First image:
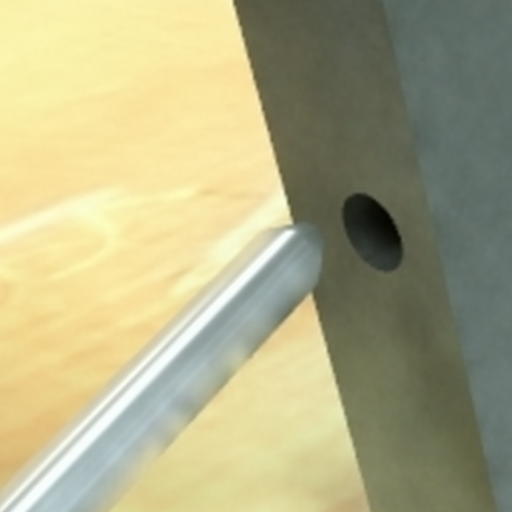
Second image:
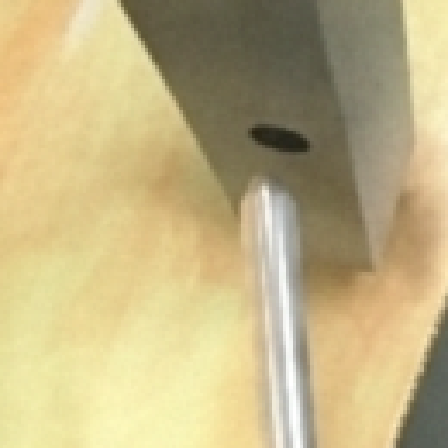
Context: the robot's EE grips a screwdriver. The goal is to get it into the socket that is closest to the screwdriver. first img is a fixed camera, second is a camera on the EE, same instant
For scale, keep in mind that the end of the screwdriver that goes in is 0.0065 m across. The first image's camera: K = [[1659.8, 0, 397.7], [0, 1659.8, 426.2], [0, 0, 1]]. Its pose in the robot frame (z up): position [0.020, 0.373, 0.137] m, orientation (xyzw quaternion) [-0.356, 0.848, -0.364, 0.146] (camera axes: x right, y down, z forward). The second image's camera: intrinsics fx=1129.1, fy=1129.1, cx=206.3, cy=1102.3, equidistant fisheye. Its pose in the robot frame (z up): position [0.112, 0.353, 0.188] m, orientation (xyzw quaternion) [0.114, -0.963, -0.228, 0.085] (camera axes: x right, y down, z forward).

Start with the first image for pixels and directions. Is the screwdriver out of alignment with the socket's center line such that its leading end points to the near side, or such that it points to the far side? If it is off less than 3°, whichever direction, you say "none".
Far side
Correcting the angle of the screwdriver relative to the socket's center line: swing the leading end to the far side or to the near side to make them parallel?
Near side
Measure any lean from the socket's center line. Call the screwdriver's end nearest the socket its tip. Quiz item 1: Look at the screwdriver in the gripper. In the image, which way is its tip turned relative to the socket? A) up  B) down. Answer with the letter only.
A
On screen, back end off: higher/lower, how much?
Lower, 11°
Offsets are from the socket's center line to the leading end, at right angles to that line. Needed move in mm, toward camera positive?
-2 mm
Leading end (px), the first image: [308, 237]
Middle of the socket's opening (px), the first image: [372, 233]
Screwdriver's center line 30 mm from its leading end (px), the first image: [103, 447]
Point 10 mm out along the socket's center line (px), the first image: [286, 283]
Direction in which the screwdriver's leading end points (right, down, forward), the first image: [0.45, -0.57, 0.69]
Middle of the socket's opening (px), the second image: [279, 139]
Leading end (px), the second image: [265, 177]
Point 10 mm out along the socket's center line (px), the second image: [257, 206]
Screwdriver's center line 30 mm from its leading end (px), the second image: [284, 409]
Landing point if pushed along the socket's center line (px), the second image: [280, 130]
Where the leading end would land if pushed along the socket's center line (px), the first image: [369, 203]
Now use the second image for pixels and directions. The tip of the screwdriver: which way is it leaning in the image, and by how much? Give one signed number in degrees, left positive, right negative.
19°
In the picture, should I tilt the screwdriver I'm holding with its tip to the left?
No
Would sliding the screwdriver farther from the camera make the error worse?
No
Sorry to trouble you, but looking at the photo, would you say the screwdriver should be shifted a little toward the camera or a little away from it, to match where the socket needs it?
away
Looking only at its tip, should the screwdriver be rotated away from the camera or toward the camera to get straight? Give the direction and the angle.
Toward the camera, 2°
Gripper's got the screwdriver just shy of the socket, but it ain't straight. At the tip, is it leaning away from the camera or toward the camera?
Away
